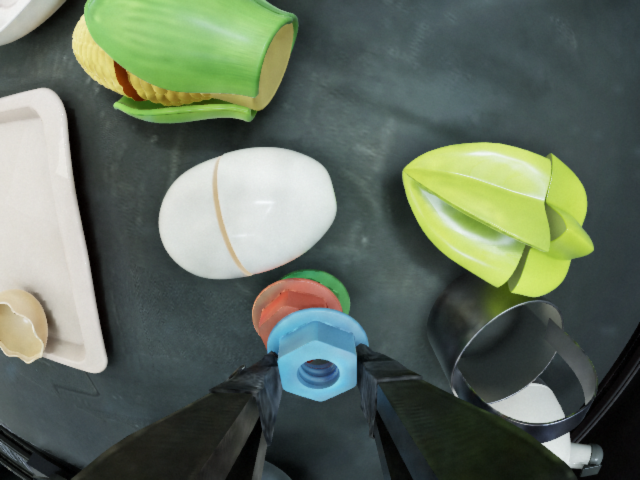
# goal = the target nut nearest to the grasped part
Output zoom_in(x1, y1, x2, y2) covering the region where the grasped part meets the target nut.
zoom_in(250, 210, 450, 410)
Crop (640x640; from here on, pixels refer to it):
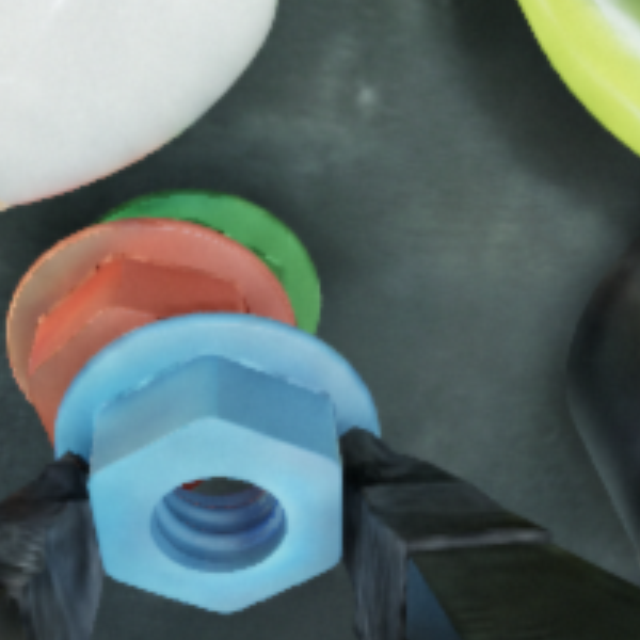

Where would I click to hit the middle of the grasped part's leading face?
(217, 442)

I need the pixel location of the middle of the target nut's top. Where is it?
(148, 410)

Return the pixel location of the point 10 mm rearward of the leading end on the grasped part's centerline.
(218, 505)

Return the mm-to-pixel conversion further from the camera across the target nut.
7.2

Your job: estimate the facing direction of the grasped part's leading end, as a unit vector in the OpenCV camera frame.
[-0.02, -0.33, 0.94]

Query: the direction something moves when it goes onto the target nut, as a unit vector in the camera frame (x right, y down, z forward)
[-0.02, -0.35, 0.94]

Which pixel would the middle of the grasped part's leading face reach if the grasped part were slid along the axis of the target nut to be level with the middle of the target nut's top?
(216, 427)

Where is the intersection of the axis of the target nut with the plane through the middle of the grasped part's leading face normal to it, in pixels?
(147, 425)

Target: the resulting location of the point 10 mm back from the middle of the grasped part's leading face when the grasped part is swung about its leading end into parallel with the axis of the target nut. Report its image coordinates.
(218, 506)

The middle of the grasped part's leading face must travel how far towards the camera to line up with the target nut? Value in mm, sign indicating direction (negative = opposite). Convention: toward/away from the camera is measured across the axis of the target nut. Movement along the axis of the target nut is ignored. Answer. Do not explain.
2.2

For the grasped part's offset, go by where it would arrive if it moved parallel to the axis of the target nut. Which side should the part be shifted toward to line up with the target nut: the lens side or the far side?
the lens side

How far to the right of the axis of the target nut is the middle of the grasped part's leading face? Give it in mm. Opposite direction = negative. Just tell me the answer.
7.4

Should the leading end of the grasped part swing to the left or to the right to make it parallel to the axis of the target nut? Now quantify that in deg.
0°

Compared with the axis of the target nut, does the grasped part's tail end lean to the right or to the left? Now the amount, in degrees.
0°
